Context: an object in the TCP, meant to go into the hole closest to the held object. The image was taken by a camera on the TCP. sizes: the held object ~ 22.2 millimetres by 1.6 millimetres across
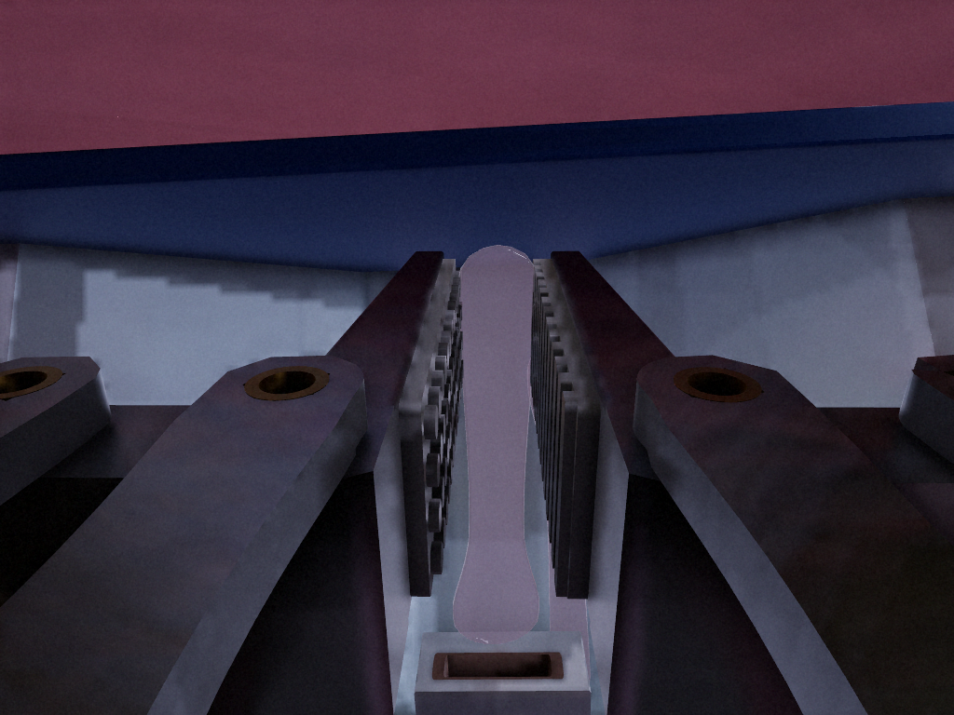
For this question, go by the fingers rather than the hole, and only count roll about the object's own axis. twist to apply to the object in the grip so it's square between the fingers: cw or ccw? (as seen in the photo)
cw
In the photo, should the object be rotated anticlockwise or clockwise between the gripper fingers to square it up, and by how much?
It should be rotated 4° clockwise between the fingers.
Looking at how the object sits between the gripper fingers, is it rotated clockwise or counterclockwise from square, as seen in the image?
Counterclockwise
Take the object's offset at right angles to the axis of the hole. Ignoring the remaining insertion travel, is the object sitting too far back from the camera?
Yes.
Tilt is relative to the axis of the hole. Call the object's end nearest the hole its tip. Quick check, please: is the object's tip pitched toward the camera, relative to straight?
No
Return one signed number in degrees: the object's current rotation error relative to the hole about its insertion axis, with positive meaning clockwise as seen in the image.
-4
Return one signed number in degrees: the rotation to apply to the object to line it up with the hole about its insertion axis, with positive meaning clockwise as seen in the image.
4
